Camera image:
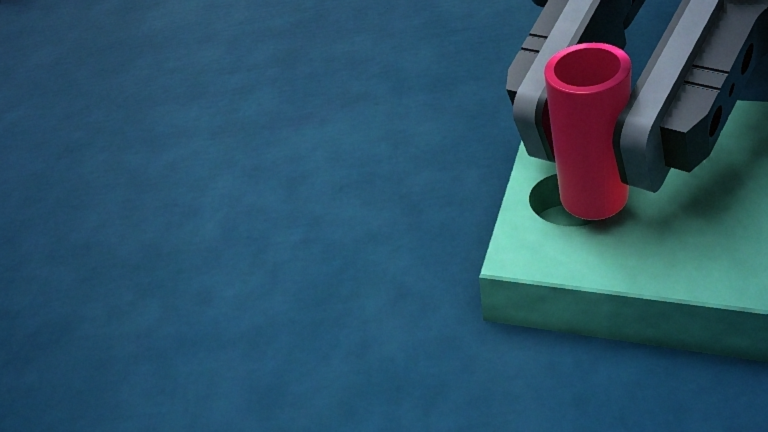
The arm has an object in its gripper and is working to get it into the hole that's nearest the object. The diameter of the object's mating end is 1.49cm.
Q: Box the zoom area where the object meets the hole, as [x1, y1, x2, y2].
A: [430, 0, 740, 310]
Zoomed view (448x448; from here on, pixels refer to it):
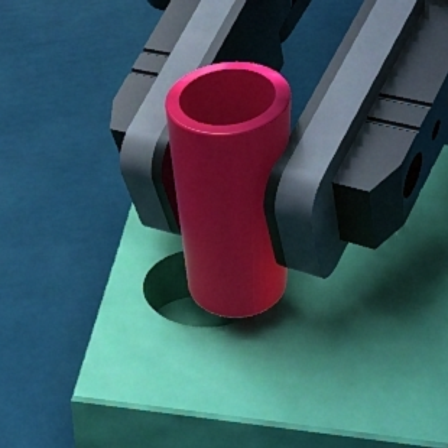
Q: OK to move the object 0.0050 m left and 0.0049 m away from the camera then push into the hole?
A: Not yet. Tilt the object's back end 3.9° right and 4.9° away from the camera, pivoting on its leading end. Then make that move, and guide it straight in.
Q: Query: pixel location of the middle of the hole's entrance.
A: (204, 286)
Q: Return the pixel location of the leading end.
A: (237, 286)
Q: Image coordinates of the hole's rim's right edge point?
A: (267, 287)
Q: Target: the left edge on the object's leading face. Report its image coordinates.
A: (188, 287)
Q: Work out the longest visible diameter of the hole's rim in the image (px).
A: 125
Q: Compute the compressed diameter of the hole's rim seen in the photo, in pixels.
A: 78
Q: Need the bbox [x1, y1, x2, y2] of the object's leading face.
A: [188, 253, 286, 320]
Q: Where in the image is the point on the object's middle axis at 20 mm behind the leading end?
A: (231, 186)
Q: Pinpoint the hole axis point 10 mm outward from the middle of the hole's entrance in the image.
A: (205, 237)
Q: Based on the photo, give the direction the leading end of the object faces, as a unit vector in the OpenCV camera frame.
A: [0.23, 0.69, 0.69]
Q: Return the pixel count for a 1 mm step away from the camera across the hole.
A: 4.1
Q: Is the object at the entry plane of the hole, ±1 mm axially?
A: no
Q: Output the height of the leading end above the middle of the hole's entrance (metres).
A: 0.0044
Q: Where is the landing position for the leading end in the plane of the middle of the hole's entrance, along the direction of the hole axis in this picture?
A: (236, 307)
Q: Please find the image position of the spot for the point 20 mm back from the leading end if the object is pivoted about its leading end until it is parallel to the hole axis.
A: (241, 179)
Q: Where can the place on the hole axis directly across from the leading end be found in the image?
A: (204, 265)
